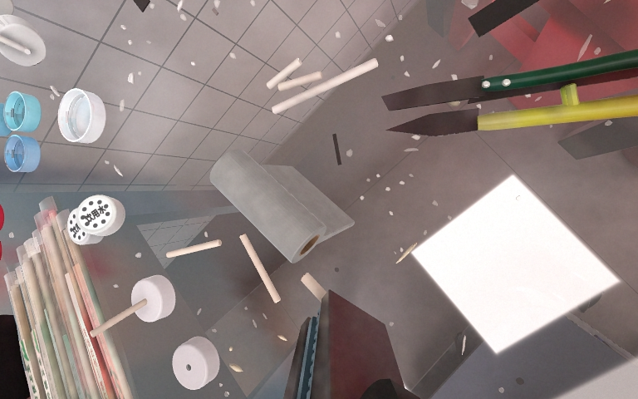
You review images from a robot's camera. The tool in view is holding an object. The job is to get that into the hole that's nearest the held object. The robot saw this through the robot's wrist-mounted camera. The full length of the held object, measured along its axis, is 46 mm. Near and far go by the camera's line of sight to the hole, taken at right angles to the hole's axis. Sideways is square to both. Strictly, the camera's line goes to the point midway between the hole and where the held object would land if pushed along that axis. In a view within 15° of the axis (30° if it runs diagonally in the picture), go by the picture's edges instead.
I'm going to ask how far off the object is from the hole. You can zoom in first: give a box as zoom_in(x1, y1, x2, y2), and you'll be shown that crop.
zoom_in(250, 200, 360, 310)
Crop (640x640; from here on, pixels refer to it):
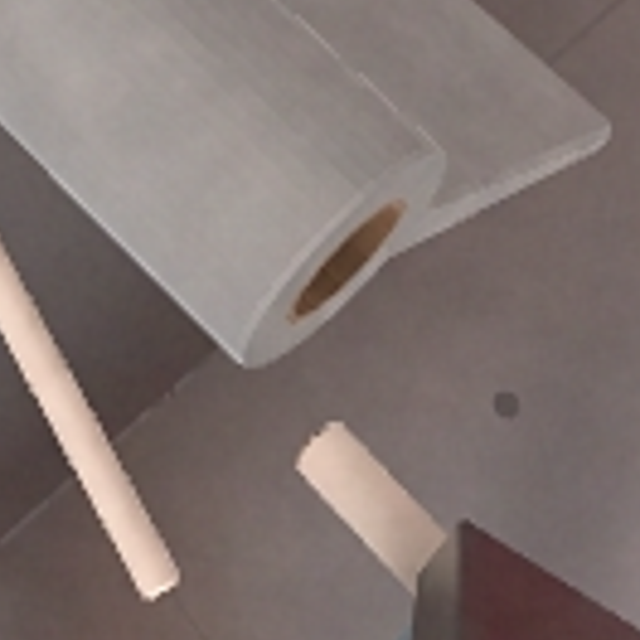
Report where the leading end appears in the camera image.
[315, 441]
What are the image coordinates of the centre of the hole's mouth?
[347, 261]
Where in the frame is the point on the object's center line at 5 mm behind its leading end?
[365, 495]
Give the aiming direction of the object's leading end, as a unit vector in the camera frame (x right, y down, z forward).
[-0.68, -0.61, 0.42]
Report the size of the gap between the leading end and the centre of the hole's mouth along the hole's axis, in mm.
6.5 mm
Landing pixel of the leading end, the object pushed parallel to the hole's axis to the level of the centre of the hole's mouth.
[247, 373]
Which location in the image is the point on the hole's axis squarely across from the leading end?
[417, 327]
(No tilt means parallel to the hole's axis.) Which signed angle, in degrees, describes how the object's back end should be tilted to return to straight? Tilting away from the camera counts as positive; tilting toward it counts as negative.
+8°
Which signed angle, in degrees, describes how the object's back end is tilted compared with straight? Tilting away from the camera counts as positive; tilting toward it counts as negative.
-8°
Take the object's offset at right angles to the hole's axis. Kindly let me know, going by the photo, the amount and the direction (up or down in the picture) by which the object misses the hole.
Down, 10.0 mm
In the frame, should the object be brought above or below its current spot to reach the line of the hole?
Above
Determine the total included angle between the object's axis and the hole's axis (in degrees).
8 deg
